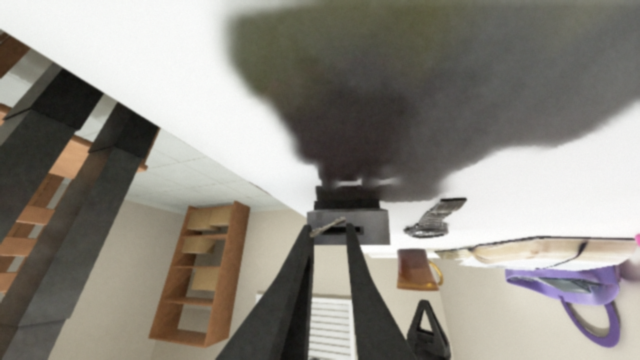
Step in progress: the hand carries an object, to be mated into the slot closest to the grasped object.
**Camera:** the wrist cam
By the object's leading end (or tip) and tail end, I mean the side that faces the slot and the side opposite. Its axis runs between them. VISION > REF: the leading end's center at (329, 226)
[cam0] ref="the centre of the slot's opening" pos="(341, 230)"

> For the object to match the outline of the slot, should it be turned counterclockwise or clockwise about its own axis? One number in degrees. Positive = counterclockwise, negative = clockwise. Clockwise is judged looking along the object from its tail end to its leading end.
-23
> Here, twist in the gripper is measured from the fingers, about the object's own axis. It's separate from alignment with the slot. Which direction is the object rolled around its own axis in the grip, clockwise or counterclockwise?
Counterclockwise
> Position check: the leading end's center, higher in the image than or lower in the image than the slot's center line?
Higher
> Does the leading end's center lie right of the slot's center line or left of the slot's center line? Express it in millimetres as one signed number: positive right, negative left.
-7.0
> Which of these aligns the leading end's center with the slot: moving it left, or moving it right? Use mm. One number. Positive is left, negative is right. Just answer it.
-7.0
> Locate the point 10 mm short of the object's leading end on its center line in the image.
(327, 226)
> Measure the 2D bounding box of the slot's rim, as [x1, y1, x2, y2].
[323, 226, 360, 234]
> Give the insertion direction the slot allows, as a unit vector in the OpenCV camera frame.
[0.13, 0.10, 0.99]
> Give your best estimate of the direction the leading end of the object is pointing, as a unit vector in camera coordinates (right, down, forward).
[0.14, 0.21, 0.97]
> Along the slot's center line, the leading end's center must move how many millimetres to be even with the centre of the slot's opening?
Can't tell exactly when looking along the axis: probably 2 to 14 mm. A look from the side would settle it.
